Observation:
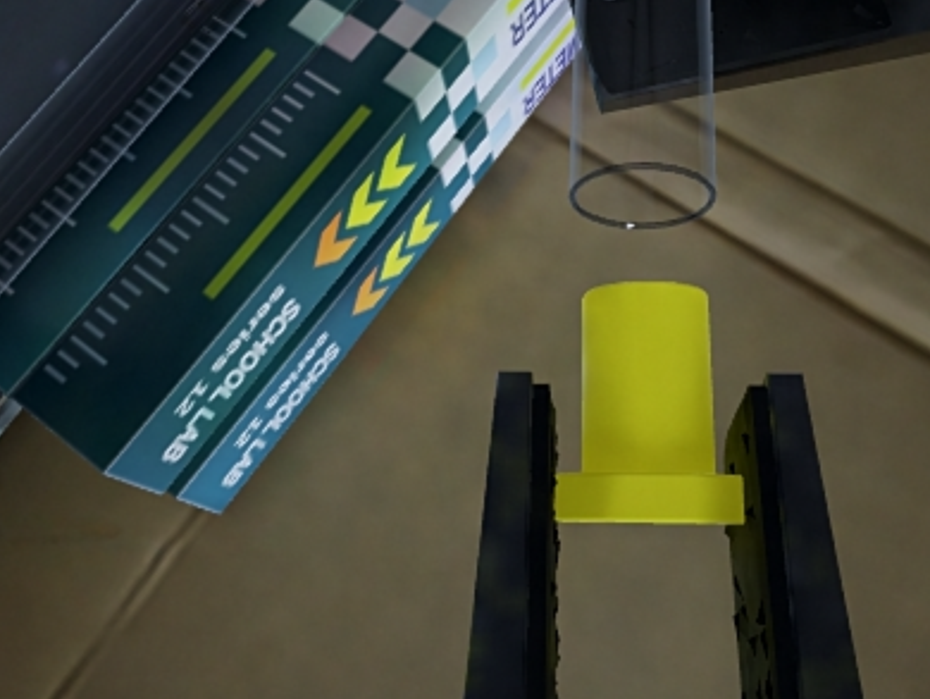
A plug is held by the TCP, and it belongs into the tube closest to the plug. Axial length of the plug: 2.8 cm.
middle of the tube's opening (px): (641,200)
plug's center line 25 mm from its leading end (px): (648,493)
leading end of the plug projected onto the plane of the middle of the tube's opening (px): (644,217)
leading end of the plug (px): (644,294)
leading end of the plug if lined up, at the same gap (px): (641,280)
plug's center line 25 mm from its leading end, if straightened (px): (644,490)
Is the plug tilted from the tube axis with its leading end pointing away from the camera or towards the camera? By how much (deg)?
towards, 7 degrees
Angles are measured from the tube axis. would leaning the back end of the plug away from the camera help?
no
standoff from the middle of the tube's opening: 11 mm
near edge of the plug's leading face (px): (644,280)
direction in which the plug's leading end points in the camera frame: [0.01, -0.97, 0.26]
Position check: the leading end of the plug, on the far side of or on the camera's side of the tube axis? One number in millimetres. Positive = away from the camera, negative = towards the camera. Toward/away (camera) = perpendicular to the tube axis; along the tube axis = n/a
5
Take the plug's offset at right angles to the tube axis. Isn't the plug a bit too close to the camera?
No
